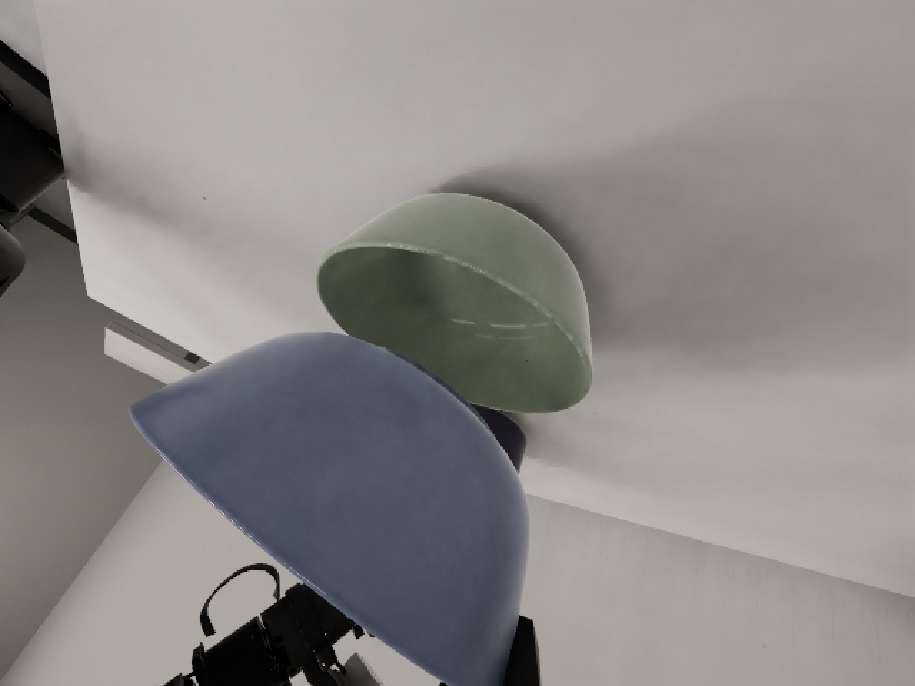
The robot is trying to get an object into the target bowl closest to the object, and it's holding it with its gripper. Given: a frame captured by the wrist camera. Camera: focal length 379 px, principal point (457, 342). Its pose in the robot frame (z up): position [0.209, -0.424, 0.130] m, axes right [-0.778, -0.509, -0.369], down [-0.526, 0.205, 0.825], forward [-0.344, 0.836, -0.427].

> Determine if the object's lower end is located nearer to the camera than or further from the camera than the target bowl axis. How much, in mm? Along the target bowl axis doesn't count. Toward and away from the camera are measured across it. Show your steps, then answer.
Leading end at (423, 405), target bowl at (445, 348)
Gap along the axis ≈ 33.8 mm
Pushed straight in, it lands at (455, 335)
Its miss has a component of 16.4 px nearer to the camera
Scale that way ≈ 0.93 px/mm
Offset = 16.4 / 0.93 = 17.6 mm
Answer: nearer, 17.6 mm
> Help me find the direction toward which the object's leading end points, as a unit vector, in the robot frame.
[-0.23, -0.02, -0.97]
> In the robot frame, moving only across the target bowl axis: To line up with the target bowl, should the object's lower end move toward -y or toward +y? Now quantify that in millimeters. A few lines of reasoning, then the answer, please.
Move to the right ≈ -1.8 mm, along [-0.93, -0.36, 0.00]
Move further from the camera ≈ 17.5 mm, along [-0.36, 0.93, 0.00]
y: -1.8 × -0.36 + 17.5 × 0.93 = 16.9 mm
Answer: +y, 16.9 mm
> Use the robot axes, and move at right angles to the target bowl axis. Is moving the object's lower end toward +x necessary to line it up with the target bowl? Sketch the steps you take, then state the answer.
Move to the right ≈ -1.8 mm, along [-0.93, -0.36, 0.00]
Move further from the camera ≈ 17.5 mm, along [-0.36, 0.93, 0.00]
x: -1.8 × -0.93 + 17.5 × -0.36 = -4.6 mm
Answer: no
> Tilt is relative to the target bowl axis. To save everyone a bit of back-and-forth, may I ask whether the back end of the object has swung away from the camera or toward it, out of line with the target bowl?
Toward
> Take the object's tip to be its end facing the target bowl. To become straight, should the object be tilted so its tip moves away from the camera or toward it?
It should be tilted so its tip moves toward the camera.
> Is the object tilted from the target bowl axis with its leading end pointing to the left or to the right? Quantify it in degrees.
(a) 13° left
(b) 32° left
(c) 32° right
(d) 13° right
d
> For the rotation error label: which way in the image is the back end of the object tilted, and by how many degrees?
Left, 13°
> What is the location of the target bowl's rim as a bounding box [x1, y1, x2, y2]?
[319, 247, 586, 412]
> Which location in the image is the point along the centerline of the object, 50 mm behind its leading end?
(333, 522)
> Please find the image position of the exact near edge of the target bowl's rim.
(478, 273)
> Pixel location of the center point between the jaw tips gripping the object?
(513, 612)
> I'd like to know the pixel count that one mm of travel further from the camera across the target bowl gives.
0.9
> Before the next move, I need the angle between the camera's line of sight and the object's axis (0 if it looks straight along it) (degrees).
72°
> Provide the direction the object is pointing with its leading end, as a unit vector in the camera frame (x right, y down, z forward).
[0.55, -0.69, 0.47]
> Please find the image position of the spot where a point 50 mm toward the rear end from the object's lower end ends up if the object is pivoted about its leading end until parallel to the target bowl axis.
(362, 539)
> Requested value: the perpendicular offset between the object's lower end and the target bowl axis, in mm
17.6 mm
